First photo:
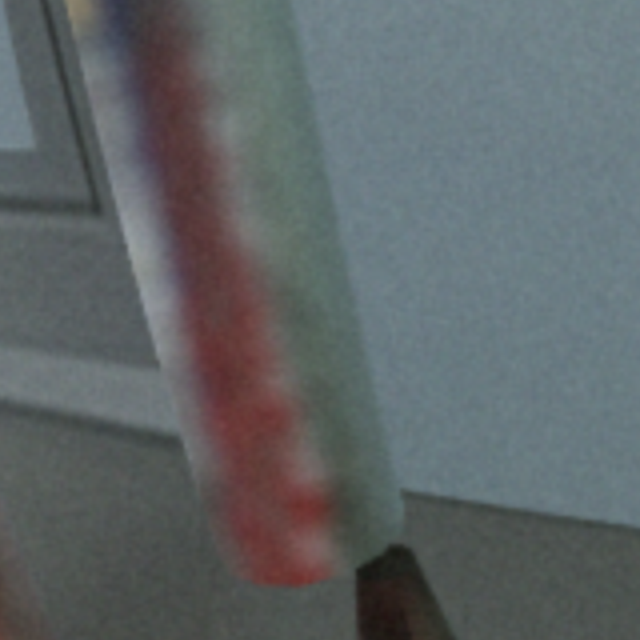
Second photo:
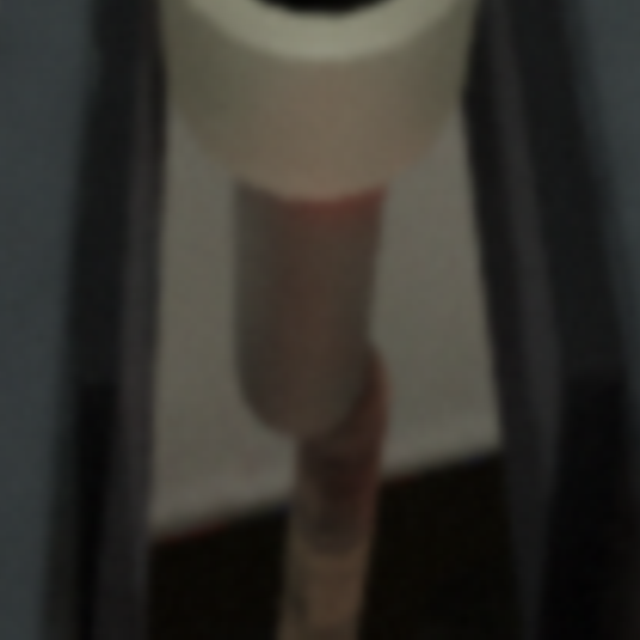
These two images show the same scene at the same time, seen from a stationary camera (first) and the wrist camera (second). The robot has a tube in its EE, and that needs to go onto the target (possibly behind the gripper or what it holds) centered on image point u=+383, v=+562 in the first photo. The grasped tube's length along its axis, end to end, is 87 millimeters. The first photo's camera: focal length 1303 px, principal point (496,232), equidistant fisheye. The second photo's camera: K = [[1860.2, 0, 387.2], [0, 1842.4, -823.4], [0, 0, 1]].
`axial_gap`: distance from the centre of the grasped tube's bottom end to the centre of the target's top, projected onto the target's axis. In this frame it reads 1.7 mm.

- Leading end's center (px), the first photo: (310,530)
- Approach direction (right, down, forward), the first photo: [0.16, 0.93, 0.34]
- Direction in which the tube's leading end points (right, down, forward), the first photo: [0.16, 0.93, 0.33]
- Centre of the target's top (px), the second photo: (350,350)
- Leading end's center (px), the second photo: (301,362)
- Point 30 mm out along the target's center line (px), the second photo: (364,228)
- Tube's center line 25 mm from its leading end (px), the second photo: (306,260)
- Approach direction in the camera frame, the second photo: [-0.05, 0.76, 0.65]
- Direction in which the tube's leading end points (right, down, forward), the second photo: [-0.05, 0.76, 0.65]
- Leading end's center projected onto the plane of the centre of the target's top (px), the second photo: (300,368)
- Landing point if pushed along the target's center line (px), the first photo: (317,553)
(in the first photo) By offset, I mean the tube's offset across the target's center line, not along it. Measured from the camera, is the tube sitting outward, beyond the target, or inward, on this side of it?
Outward
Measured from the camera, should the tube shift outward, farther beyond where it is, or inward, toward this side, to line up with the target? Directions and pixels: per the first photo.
Inward
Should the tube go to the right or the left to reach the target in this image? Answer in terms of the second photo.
The right
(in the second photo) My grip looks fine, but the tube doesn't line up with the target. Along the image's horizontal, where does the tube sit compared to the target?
To the left of it.
